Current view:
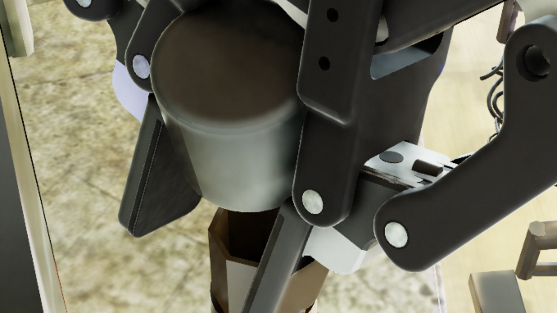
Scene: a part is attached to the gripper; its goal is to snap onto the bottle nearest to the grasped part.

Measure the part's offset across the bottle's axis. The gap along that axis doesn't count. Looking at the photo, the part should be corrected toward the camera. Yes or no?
No
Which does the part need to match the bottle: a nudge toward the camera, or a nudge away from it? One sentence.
It needs a nudge away from the camera.
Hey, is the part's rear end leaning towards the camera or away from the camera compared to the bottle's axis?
Towards
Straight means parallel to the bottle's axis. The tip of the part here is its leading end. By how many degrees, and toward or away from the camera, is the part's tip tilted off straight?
12 degrees, away from the camera.
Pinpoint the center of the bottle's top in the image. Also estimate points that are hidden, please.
[263, 226]
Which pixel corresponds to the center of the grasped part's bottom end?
[254, 150]
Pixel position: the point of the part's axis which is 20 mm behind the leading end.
[242, 97]
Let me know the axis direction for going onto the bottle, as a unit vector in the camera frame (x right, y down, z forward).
[-0.11, 0.66, 0.74]
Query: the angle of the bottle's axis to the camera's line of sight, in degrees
38
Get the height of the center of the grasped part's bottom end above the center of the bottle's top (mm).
29.9
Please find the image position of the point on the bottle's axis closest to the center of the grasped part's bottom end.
[262, 138]
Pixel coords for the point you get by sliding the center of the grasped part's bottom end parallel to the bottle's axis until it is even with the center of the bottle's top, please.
[255, 237]
